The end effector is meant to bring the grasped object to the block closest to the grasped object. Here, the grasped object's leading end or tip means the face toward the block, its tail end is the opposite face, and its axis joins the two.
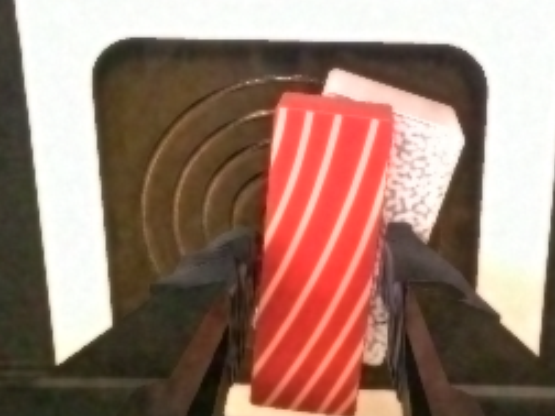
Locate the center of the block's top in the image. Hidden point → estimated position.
(353, 236)

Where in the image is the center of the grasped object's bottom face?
(321, 245)

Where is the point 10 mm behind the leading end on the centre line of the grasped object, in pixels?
(317, 271)

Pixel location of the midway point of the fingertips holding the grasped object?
(320, 239)

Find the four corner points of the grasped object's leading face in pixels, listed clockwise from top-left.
(282, 90), (393, 103), (356, 384), (257, 371)

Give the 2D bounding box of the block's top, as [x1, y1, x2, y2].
[247, 87, 470, 371]

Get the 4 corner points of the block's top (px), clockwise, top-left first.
(323, 87), (470, 132), (381, 371), (247, 331)

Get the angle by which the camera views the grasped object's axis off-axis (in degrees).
33.4 degrees

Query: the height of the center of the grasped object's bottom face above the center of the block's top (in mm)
10.7 mm

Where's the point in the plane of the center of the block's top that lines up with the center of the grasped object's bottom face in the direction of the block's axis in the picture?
(326, 221)

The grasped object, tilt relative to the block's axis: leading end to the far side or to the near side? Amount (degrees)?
near side, 0.2 degrees

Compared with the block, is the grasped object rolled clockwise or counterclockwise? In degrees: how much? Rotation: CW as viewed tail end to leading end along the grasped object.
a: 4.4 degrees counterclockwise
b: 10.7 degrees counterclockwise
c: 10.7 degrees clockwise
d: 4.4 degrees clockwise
b

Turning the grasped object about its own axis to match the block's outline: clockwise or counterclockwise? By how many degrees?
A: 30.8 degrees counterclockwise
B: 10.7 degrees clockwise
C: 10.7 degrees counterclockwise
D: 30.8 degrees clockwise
B

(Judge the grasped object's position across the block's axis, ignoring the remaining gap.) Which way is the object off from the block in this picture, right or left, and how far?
Left, 7.6 mm

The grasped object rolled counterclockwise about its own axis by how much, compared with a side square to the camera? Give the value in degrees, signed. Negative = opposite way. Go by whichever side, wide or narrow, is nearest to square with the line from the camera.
3.3

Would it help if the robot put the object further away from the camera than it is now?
Yes
